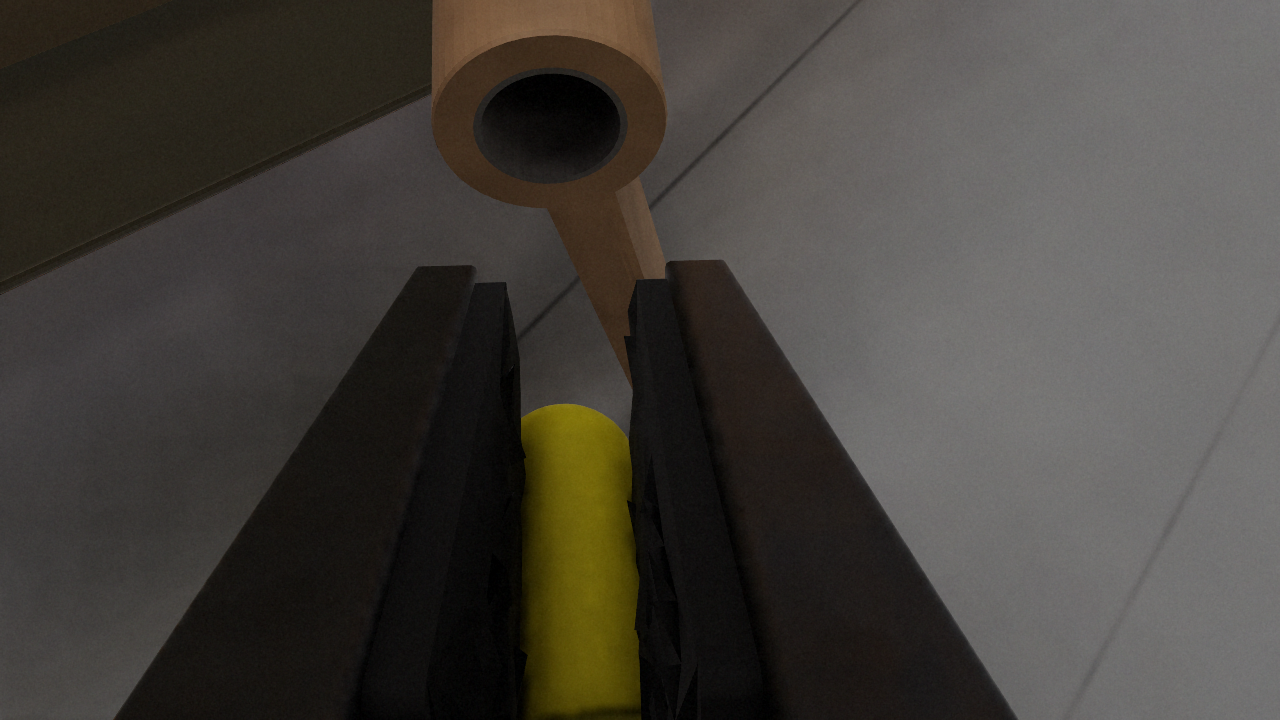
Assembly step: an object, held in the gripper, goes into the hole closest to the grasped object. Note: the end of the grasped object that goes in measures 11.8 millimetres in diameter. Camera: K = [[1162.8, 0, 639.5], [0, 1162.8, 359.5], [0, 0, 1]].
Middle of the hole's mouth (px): (551, 128)
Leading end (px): (558, 414)
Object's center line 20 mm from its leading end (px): (584, 676)
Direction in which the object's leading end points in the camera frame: [-0.12, -0.84, 0.53]
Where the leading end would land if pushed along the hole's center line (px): (539, 126)
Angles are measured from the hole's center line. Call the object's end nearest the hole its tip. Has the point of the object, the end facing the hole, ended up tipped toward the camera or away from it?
Toward the camera
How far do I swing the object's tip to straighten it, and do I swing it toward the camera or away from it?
3°, away from the camera
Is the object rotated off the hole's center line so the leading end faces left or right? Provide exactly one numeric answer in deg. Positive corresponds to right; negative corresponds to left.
-2
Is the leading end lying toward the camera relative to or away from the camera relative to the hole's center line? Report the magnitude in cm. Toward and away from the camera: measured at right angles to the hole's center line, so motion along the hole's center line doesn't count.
Toward, 0.03 cm
